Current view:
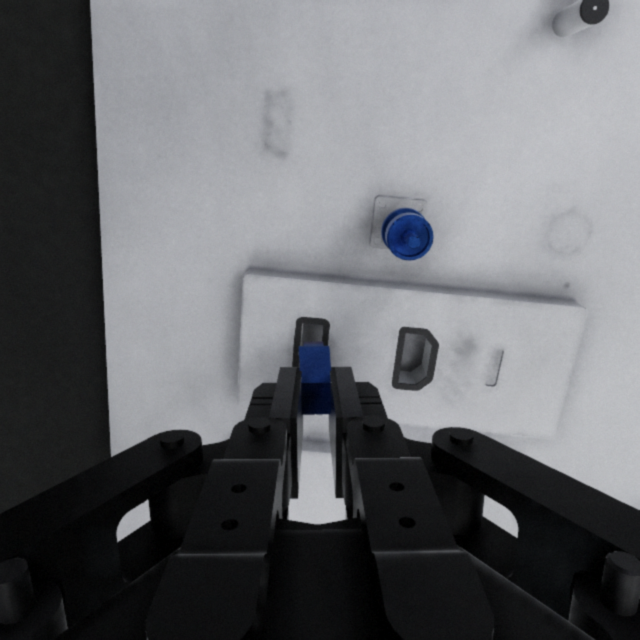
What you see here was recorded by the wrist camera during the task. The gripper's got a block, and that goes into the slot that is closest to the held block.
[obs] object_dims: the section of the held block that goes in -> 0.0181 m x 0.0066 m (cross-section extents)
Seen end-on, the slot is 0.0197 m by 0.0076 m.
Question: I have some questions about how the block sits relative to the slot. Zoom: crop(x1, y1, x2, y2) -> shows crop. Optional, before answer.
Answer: crop(210, 290, 370, 450)
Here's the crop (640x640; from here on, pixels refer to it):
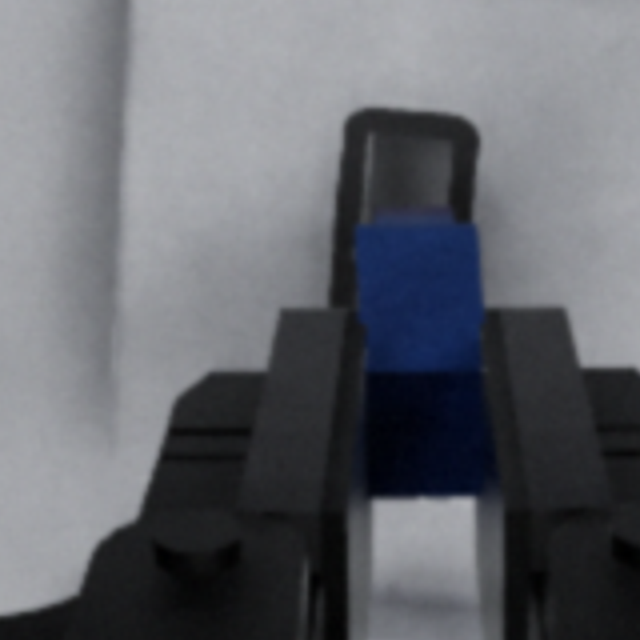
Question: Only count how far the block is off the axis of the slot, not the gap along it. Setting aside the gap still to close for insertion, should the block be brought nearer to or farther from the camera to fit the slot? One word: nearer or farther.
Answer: nearer
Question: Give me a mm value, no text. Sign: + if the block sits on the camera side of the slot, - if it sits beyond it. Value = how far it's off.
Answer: -2.6
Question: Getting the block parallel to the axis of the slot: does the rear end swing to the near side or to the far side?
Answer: far side
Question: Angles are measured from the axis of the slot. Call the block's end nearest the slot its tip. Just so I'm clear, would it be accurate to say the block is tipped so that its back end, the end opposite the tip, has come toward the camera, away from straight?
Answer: Yes
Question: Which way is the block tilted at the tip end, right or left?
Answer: Left
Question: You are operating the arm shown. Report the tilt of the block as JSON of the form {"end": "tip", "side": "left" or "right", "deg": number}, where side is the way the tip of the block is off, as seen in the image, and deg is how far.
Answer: {"end": "tip", "side": "left", "deg": 3}
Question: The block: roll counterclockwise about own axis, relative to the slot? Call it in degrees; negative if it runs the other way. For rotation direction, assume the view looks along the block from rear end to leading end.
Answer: 6
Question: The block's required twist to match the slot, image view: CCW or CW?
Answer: CW
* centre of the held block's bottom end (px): (415, 307)
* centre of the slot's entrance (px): (402, 241)
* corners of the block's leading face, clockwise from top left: (373, 206), (452, 204), (455, 405), (379, 408)
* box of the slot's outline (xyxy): [350, 131, 455, 347]
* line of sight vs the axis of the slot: 22°
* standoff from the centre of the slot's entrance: 8.2 mm
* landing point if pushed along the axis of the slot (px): (418, 270)
